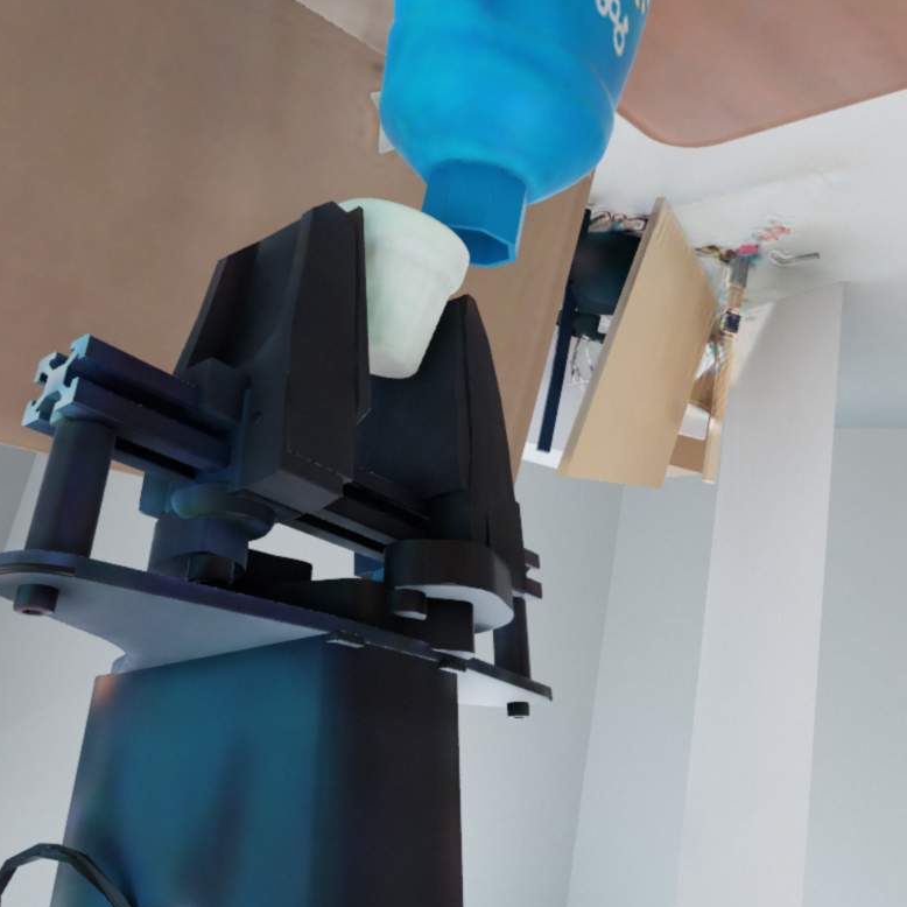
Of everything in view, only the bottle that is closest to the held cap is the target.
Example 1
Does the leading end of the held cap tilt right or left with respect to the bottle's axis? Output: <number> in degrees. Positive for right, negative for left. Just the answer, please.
6
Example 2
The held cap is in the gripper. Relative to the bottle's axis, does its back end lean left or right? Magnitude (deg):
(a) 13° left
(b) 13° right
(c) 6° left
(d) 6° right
c
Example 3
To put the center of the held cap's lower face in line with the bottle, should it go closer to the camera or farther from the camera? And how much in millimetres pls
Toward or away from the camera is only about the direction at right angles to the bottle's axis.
12.7 mm farther
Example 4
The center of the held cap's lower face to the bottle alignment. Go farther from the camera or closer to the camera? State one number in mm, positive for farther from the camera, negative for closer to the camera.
12.7
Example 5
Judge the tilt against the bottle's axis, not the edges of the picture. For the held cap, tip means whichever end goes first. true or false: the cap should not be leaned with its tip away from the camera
true
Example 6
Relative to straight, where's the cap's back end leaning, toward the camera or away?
It's leaning toward the camera.
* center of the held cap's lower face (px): [401, 235]
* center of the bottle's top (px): [467, 246]
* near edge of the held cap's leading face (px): [405, 203]
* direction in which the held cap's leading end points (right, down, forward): [0.31, -0.90, 0.30]
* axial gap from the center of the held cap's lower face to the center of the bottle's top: 5.7 mm
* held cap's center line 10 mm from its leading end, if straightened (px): [389, 287]
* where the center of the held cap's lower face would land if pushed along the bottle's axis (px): [408, 206]
